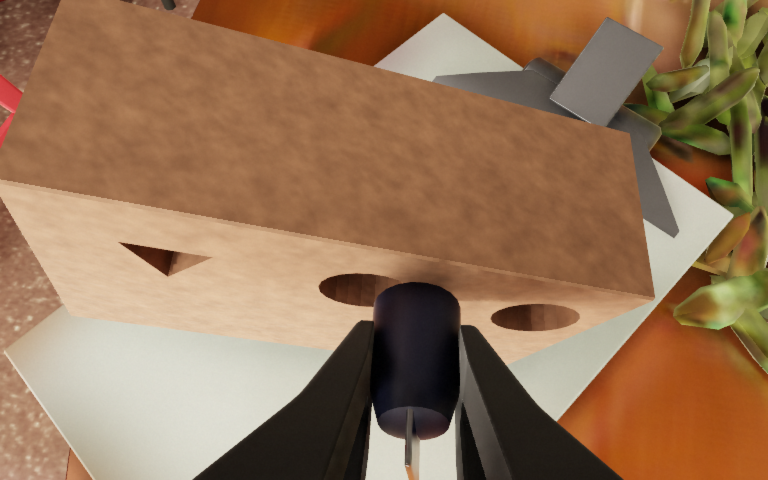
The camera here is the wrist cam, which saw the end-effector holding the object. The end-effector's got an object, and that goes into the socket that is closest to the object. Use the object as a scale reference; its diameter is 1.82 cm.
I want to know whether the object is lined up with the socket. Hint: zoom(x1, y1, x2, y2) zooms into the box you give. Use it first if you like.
zoom(250, 130, 600, 480)
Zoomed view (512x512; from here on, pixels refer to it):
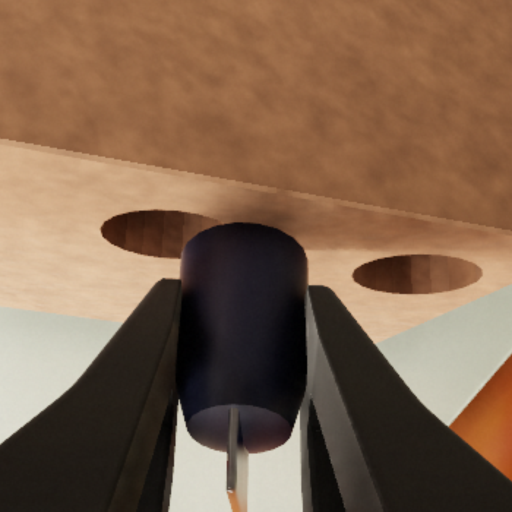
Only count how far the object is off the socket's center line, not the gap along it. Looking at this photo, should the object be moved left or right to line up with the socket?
It should be moved left.
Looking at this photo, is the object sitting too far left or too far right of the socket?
It's sitting too far right.
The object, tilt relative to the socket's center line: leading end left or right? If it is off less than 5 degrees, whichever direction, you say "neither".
neither
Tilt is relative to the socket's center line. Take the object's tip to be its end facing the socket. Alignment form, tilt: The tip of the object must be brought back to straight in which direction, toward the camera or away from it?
The tip must be brought back 19° toward the camera.
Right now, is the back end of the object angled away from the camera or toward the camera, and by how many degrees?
Toward the camera, 19 degrees
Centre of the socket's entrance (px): [168, 236]
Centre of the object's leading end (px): [243, 263]
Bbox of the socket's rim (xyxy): [99, 209, 237, 258]
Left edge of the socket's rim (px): [100, 232]
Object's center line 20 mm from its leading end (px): [240, 388]
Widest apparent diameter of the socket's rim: 137 px
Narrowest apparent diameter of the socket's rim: 48 px
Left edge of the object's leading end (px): [180, 259]
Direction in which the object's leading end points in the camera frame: [0.06, -0.72, 0.70]
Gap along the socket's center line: 3.8 mm
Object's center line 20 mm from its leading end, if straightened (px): [239, 405]
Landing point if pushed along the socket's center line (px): [244, 238]
